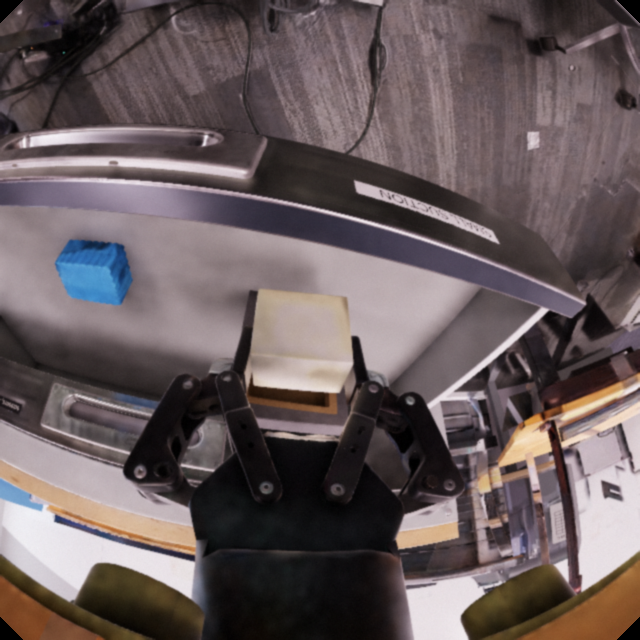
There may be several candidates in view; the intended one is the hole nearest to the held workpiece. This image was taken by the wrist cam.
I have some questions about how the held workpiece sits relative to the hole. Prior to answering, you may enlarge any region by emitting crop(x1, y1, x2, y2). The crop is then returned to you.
crop(180, 260, 350, 430)
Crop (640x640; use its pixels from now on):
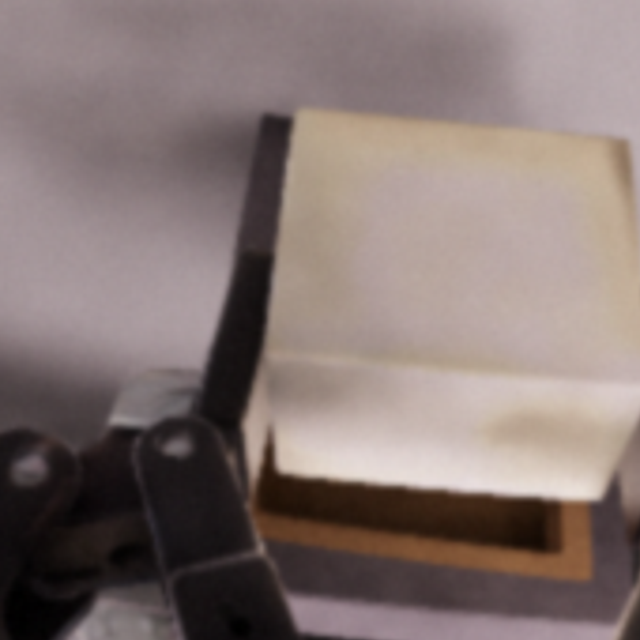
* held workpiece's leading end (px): (442, 370)
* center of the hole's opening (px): (416, 419)
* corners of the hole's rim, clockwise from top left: (283, 290), (558, 333), (562, 554), (251, 516)
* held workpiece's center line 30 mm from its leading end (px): (460, 275)
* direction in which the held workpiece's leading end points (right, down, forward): [-0.15, 0.58, 0.80]
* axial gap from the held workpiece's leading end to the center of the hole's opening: 23 mm
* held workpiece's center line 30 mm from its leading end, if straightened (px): (483, 270)
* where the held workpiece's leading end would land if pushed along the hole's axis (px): (417, 431)
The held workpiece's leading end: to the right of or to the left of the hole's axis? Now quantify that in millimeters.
right, 1 mm
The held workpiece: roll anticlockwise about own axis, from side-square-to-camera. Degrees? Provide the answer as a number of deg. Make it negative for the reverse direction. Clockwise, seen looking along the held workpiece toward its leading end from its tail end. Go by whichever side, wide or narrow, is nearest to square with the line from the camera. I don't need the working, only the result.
7
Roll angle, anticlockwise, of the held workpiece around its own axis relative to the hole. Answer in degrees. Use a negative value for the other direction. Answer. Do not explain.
1
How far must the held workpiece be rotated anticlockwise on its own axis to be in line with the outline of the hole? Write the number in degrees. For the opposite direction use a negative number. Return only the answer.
-1
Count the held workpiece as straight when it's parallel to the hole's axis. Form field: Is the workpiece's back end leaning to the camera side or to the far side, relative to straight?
The back end leans 5° to the camera side.
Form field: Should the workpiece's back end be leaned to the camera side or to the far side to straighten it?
The back end should be leaned 5° to the far side.
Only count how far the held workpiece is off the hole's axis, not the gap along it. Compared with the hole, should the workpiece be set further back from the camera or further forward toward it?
Further back
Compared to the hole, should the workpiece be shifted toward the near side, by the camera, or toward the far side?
Toward the far side, 2 mm.
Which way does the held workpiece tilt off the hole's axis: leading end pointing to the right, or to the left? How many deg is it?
right, 6°
